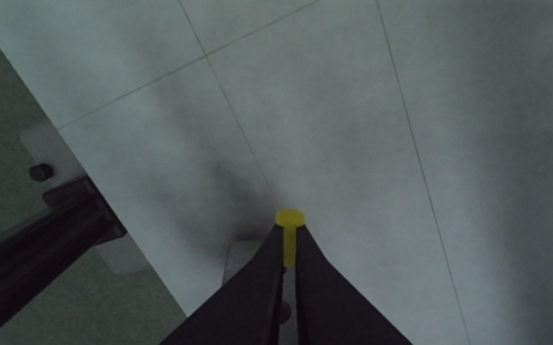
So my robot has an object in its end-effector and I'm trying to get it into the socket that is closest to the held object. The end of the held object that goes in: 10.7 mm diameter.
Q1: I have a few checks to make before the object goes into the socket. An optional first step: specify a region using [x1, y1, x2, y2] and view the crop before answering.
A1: [200, 175, 370, 345]
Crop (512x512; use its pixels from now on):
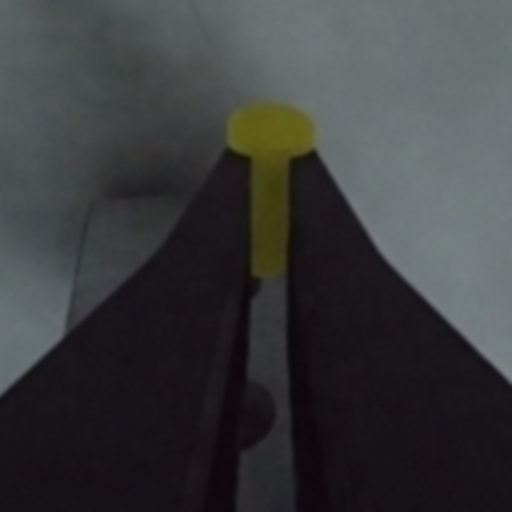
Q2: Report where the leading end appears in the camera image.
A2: (262, 268)
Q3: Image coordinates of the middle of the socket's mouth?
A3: (229, 412)
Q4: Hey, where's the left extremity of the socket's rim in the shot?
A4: (182, 416)
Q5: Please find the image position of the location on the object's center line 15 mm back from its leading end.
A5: (268, 181)
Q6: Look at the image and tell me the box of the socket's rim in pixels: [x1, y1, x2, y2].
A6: [183, 375, 276, 453]
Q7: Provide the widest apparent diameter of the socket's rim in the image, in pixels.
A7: 93
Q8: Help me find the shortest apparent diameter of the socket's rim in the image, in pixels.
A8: 76
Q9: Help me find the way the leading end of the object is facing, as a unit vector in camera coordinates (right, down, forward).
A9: [-0.04, 0.92, 0.39]
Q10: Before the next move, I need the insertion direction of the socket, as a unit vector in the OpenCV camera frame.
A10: [0.08, 0.93, 0.35]
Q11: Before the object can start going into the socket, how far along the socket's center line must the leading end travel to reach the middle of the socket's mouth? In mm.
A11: 29.2 mm
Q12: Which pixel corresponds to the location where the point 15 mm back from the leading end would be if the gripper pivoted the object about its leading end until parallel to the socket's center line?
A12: (255, 178)
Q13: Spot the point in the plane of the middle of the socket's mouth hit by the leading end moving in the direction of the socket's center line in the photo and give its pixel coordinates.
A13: (274, 422)
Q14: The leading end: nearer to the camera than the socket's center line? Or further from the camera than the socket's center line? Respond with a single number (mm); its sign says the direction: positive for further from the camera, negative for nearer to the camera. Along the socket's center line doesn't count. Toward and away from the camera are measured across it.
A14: -2.8
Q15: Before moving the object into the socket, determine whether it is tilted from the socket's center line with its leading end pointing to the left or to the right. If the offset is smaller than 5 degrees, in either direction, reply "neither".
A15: left
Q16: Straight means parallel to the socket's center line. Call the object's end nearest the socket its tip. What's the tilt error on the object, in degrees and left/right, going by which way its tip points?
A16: 6° left
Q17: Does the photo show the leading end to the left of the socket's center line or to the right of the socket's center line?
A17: right
